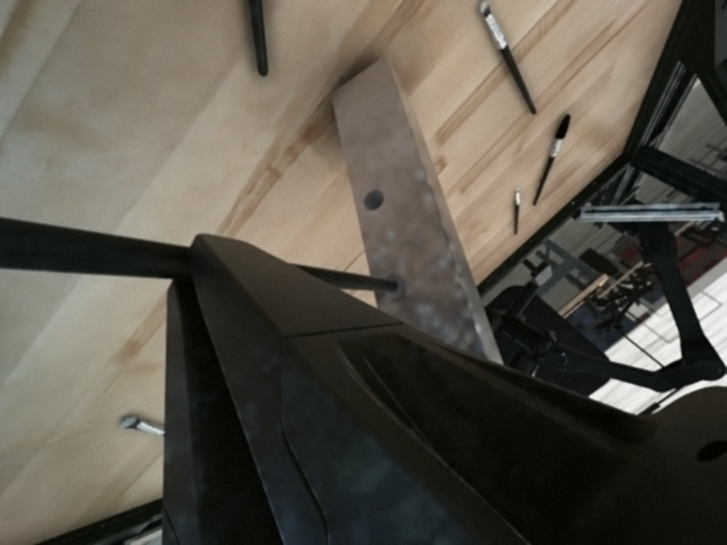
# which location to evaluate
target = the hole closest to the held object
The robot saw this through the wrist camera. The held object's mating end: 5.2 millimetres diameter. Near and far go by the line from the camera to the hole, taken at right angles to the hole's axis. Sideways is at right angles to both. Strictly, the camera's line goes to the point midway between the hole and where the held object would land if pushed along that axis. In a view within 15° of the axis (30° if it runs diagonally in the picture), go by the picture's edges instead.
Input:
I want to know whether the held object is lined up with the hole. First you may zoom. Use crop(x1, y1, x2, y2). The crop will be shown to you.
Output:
crop(320, 240, 420, 340)
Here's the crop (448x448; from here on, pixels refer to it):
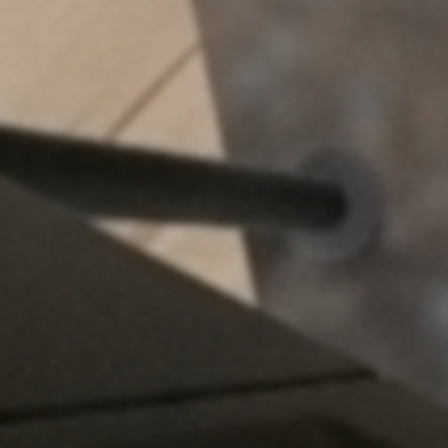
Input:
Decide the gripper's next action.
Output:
Tilt the held object's rear end 9.9 deg up in the image, pivoting on its leading end. Then slide it straight in.
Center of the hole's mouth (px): (333, 203)
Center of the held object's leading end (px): (335, 206)
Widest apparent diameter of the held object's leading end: 50 px
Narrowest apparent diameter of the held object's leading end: 43 px
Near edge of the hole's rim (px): (380, 227)
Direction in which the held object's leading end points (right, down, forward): [0.56, 0.09, 0.82]
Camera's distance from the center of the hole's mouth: 12.2 cm
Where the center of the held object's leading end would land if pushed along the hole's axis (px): (337, 208)
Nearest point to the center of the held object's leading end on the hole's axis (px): (330, 201)
